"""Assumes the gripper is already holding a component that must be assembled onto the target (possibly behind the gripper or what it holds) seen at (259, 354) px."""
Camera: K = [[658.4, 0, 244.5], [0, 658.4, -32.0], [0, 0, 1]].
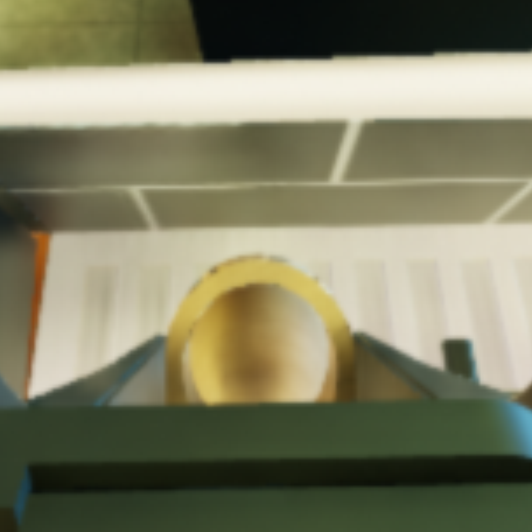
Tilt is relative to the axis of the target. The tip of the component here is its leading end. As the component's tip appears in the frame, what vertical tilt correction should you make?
Tip tilted down
